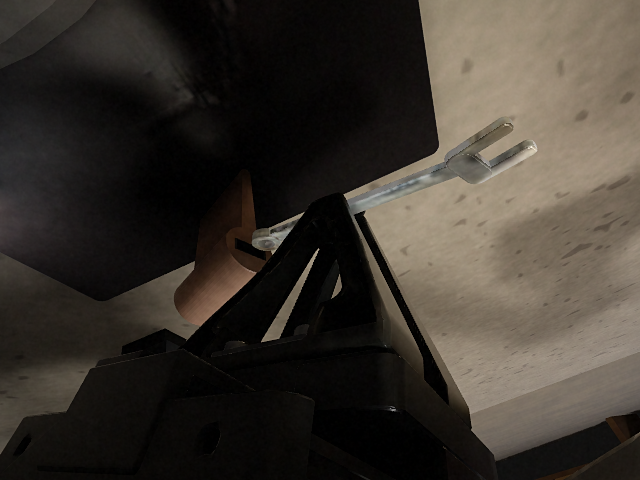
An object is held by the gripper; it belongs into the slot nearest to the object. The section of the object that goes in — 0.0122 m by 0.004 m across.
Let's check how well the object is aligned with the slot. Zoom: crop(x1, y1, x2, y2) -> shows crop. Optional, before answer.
crop(210, 190, 310, 290)
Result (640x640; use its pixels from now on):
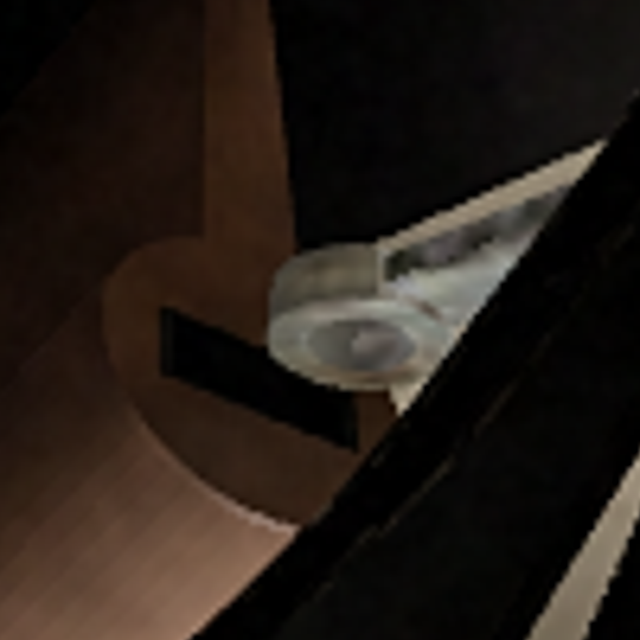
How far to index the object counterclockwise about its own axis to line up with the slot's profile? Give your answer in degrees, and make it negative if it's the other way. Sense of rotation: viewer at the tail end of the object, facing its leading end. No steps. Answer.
-4
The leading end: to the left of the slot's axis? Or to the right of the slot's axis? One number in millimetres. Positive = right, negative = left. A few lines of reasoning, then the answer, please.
Leading end at (293, 345), slot at (260, 380)
Gap along the axis ≈ 4.0 mm
Pushed straight in, it lands at (260, 379)
Its miss has a component of 0.4 px left
Scale that way ≈ 14.6 px/mm
Offset = 0.4 / 14.6 = 0.0 mm
=> 0.0
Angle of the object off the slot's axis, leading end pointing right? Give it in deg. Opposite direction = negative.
-19
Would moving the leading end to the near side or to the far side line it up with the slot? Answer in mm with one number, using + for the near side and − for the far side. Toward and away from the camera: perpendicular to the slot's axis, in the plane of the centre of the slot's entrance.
0.0
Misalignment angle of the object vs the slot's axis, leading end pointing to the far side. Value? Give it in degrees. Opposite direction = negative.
5
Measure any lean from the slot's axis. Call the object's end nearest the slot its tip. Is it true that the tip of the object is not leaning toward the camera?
Yes
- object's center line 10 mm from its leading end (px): (406, 302)
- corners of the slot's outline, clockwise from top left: (173, 313), (341, 385), (345, 444), (174, 374)
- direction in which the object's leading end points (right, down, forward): [-0.83, 0.29, 0.48]
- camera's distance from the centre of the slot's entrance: 16.3 cm
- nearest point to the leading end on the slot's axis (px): (294, 346)
